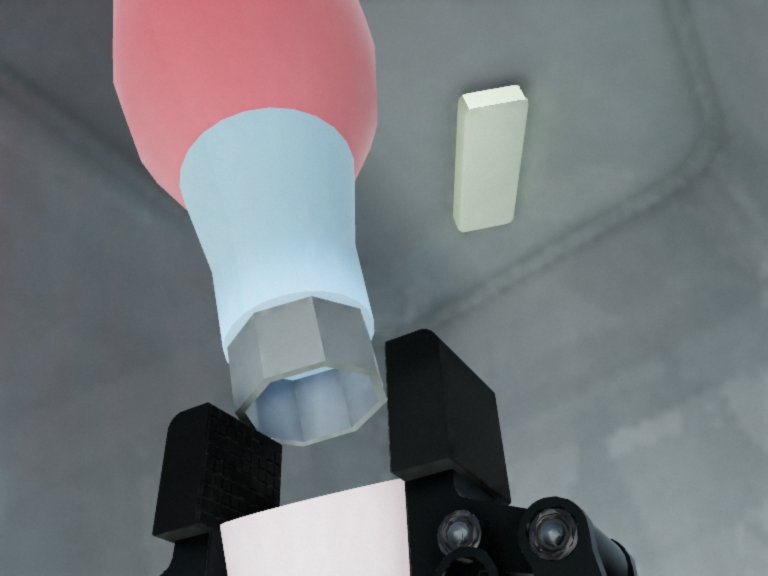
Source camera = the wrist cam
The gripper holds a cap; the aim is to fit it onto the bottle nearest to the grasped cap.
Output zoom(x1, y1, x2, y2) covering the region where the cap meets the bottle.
zoom(30, 146, 460, 576)
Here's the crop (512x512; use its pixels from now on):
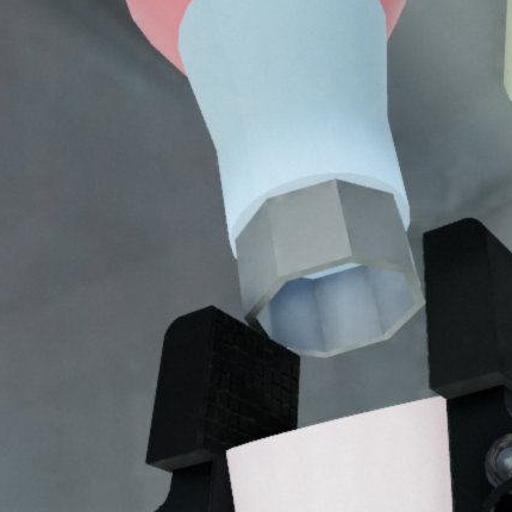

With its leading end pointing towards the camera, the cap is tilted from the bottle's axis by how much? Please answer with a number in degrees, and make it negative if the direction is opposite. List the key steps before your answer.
If it were straight, the cap would be seen about 66° from end-on
It's seen about 88° from end-on
Its back end leans 88 - 66 = 22° farther from the camera, so its leading end points closer to the camera
Answer: 22

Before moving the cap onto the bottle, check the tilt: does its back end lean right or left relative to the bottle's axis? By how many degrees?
0 degrees

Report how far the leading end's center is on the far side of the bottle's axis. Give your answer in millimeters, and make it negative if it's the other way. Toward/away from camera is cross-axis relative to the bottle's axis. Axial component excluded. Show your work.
Leading end at (359, 420), bottle at (337, 310)
Gap along the axis ≈ 19.6 mm
Pushed straight on, it lands at (331, 277)
Its miss has a component of 33.1 px closer to the camera
Scale that way ≈ 4.11 px/mm
Offset = 33.1 / 4.11 = 8.1 mm
Answer: -8.1
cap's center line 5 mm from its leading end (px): (368, 465)
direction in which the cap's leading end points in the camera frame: [-0.23, -0.93, 0.29]
